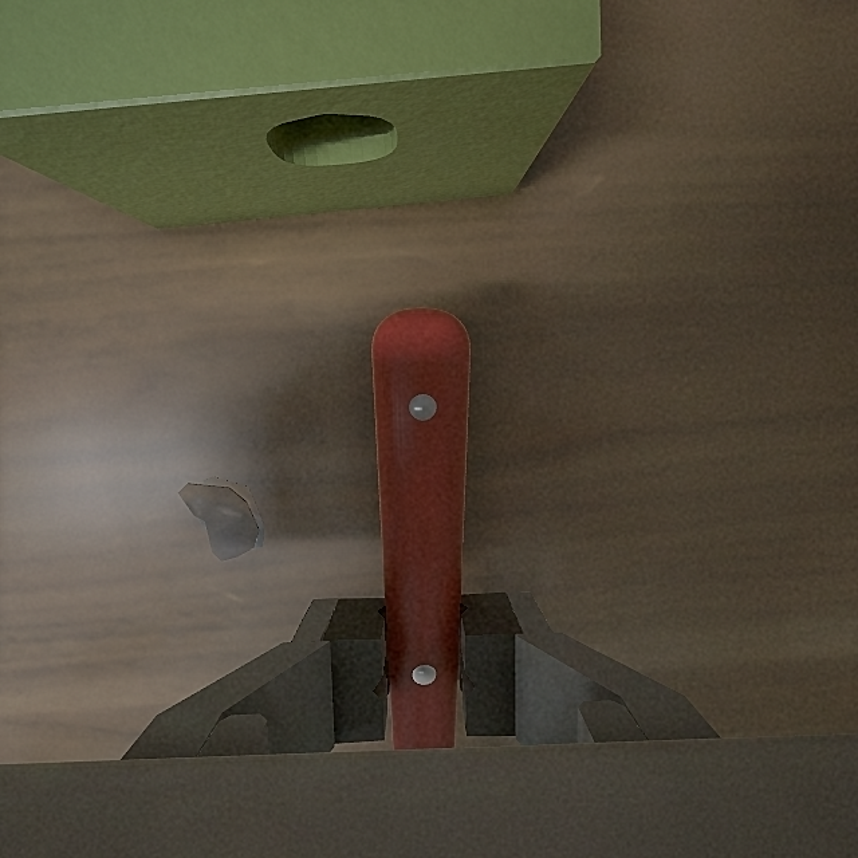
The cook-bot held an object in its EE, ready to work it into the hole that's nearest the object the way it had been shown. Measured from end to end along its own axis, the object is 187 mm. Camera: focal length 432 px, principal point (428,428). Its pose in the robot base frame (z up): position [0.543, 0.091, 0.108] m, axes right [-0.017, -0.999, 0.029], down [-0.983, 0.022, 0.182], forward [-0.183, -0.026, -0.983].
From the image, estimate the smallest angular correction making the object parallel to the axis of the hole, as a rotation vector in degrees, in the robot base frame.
[0, 1, 6]
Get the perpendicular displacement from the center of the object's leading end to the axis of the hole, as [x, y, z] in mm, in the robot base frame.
[-0.9, 10.8, -0.5]
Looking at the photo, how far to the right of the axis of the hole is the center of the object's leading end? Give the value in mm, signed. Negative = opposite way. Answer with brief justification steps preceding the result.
Leading end at (420,307), hole at (334,143)
Gap along the axis ≈ 26.2 mm
Pushed straight in, it lands at (403,134)
Its miss has a component of 69.3 px to the right
Scale that way ≈ 6.43 px/mm
Offset = 69.3 / 6.43 = 10.8 mm
Answer: 10.8
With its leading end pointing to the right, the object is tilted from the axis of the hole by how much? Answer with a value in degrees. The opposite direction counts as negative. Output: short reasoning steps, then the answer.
Leading end at (420,307)
50 mm back along its center line: (422,581)
If it were straight, that would be at (448,581)
The difference has a component of 25.9 px to the left
At about 5.3 px/mm, that's 25.9 / 5.3 = 4.9 mm
Its back end leans asin(4.9 / 50) = 6° that way, so its leading end points to the right
Answer: 6
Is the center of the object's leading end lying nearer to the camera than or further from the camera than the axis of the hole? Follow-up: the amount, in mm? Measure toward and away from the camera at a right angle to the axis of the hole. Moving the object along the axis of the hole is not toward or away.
1.1 mm nearer
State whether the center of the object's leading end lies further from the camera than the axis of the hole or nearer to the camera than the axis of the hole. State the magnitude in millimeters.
1.1 mm nearer
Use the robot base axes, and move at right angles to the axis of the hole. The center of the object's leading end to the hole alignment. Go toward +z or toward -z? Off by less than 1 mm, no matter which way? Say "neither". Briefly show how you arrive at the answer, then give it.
Move to the right ≈ -10.8 mm, along [0.09, -0.99, -0.05]
Move further from the camera ≈ 1.1 mm, along [0.00, 0.05, -1.00]
z: -10.8 × -0.05 + 1.1 × -1.0 = -0.6 mm
Answer: neither
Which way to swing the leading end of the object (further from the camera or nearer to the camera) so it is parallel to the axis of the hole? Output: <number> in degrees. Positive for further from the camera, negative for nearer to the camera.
1
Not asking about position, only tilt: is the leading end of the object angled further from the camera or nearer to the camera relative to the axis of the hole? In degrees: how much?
1 deg nearer
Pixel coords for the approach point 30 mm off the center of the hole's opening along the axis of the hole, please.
(359,338)
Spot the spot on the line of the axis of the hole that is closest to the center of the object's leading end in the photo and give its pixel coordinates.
(356,314)
